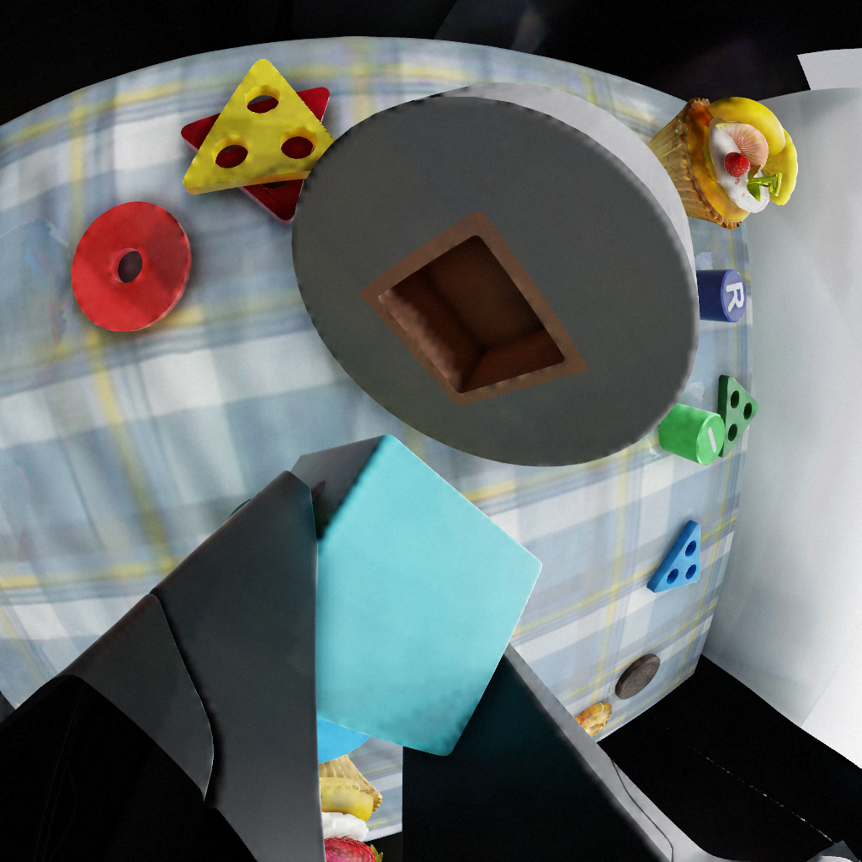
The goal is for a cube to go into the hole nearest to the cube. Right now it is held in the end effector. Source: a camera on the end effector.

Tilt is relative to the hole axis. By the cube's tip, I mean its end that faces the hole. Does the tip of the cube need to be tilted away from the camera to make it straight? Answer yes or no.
yes
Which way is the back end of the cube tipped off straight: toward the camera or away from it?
The back end is tipped away from the camera.
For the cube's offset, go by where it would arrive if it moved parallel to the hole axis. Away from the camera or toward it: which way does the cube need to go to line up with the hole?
away
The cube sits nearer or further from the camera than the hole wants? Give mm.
Nearer, 5.1 mm.
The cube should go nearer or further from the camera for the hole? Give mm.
Further, 5.1 mm.
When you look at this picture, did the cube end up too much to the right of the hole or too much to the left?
right
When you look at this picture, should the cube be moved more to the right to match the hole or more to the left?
left
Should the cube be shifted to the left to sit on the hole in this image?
Yes
